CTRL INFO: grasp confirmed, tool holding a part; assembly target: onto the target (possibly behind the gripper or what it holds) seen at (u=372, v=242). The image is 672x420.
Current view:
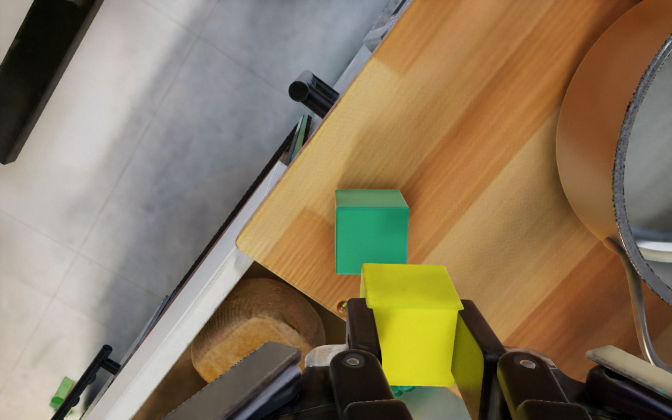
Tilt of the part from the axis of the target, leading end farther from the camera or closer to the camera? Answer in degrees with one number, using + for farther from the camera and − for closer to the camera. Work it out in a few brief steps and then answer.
If it were straight, the part would be seen about 28° from end-on
It's seen about 31° from end-on
Its tail end leans 31 - 28 = 3° farther from the camera, so its leading end points closer to the camera
Answer: -3

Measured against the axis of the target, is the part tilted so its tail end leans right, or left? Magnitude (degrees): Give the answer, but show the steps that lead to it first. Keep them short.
Leading end at [400, 299]
20 mm back along its center line: [408, 331]
If it were straight, that would be at [408, 328]
The difference has a component of 1.6 px left
At about 3.11 px/mm, that's 1.6 / 3.11 = 0.5 mm
Its tail end leans asin(0.5 / 20) = 1° that way, so its leading end points right
Answer: left, 1°

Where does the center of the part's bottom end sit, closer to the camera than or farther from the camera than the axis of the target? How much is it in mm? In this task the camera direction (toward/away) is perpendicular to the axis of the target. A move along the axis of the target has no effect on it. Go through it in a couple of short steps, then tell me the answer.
Leading end at [400, 299], target at [372, 242]
Gap along the axis ≈ 28.5 mm
Pushed straight on, it lands at [390, 268]
Its miss has a component of 29.9 px farther from the camera
Scale that way ≈ 2.28 px/mm
Offset = 29.9 / 2.28 = 13.1 mm
Answer: farther, 13.1 mm

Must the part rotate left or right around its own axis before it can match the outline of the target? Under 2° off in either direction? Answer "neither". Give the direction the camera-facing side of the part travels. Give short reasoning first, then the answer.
Across its leading end, its midline runs from [359, 298] to [440, 300]
Matched to the target, that would run from [359, 299] to [440, 299]
So it's rolled about 1° right
Answer: neither

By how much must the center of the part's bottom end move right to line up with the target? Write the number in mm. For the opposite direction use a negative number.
-4.3

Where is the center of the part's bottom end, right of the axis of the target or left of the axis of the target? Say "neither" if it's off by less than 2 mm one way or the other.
right
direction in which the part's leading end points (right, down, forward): [-0.01, -0.35, 0.94]
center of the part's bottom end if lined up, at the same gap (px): [379, 270]
